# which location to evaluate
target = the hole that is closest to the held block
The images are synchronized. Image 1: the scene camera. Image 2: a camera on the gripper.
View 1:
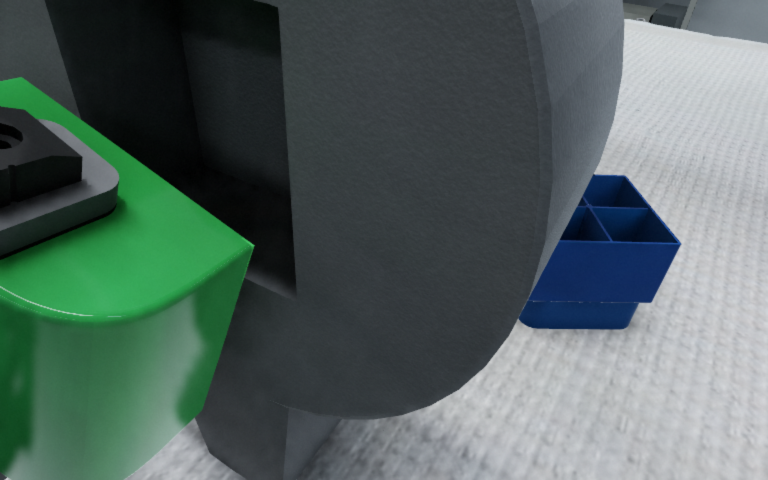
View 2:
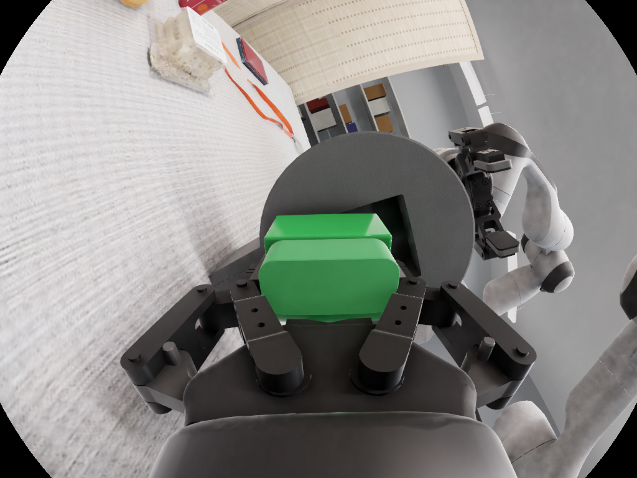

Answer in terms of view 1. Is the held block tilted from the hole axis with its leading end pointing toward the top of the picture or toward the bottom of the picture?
Down

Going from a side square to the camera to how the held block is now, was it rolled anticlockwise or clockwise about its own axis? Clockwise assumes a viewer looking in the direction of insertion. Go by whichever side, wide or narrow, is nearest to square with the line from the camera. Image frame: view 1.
Anticlockwise

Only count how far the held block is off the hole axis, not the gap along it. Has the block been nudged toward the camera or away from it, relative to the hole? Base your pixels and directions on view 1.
Away from it

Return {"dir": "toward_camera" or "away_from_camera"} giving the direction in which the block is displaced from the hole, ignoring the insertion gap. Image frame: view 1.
{"dir": "away_from_camera"}

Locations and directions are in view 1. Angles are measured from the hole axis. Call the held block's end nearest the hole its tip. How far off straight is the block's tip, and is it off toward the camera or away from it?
6°, away from the camera

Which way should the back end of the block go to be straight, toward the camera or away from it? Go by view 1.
Away from the camera, by 6°.

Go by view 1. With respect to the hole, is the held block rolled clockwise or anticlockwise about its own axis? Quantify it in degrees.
Clockwise, 19°
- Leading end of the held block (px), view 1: [120, 263]
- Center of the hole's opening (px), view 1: [171, 138]
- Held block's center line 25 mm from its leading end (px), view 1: [15, 323]
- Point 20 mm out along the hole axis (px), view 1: [89, 175]
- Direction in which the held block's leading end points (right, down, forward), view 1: [0.44, -0.44, 0.79]
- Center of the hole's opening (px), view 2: [370, 250]
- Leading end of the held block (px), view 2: [327, 260]
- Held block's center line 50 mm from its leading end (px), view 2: [329, 306]
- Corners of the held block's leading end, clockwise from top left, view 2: [275, 215], [377, 213], [371, 298], [284, 299]
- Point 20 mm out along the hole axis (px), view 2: [372, 262]
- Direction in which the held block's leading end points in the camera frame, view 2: [0.01, -0.37, 0.93]
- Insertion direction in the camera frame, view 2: [0.12, -0.34, 0.93]
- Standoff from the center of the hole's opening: 0.015 m
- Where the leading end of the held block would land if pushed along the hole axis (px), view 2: [329, 251]
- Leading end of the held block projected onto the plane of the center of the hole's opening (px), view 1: [170, 232]

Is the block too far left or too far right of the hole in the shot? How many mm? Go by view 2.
Left, 29 mm

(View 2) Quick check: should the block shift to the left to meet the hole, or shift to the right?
It should shift to the right.

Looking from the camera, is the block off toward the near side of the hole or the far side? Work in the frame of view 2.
Far side
